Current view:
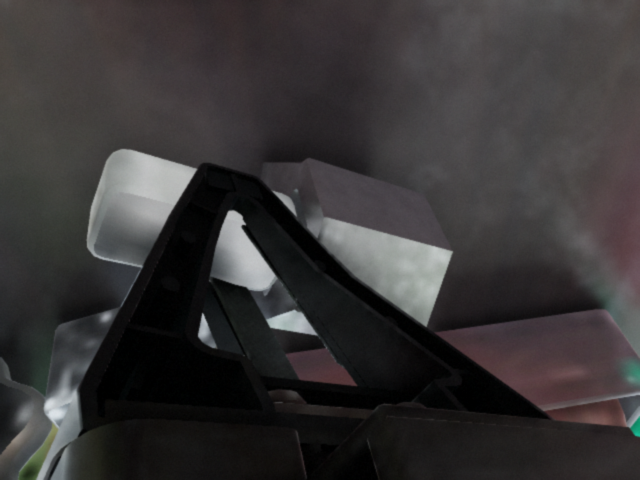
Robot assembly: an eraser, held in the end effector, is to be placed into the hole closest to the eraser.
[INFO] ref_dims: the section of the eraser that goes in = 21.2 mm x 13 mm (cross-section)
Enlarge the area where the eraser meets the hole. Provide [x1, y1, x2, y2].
[0, 70, 350, 420]
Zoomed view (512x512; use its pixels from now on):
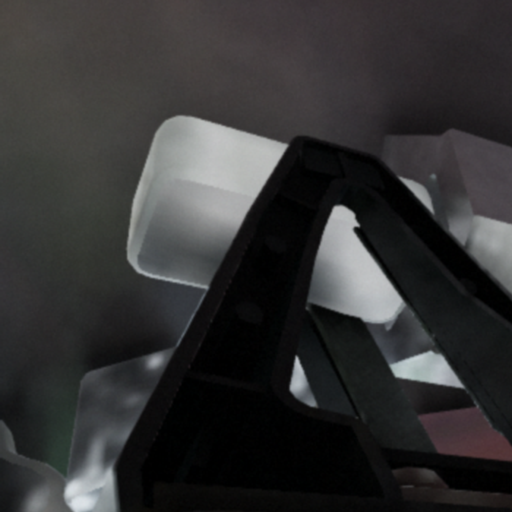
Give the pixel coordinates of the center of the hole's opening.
(410, 252)
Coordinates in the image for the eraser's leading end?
(415, 258)
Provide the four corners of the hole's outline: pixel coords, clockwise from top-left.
(433, 169), (451, 233), (386, 335), (375, 268)
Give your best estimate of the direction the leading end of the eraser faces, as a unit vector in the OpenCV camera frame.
[0.87, 0.22, 0.45]
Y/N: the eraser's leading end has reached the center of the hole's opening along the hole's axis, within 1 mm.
Yes
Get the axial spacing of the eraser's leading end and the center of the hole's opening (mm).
0.6 mm
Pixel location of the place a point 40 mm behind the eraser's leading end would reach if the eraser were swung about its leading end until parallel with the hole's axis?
(159, 198)
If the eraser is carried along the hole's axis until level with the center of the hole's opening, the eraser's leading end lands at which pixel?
(418, 259)
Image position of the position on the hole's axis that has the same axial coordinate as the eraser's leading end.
(406, 251)
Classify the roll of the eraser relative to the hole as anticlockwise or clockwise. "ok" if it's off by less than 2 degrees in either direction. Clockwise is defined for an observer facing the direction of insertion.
ok
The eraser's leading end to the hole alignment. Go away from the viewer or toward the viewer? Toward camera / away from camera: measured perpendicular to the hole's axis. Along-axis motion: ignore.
Away
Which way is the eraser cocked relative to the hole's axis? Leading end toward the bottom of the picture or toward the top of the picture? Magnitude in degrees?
0 degrees
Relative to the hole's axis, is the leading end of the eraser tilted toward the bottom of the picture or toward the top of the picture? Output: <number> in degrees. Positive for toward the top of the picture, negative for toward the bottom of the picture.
0
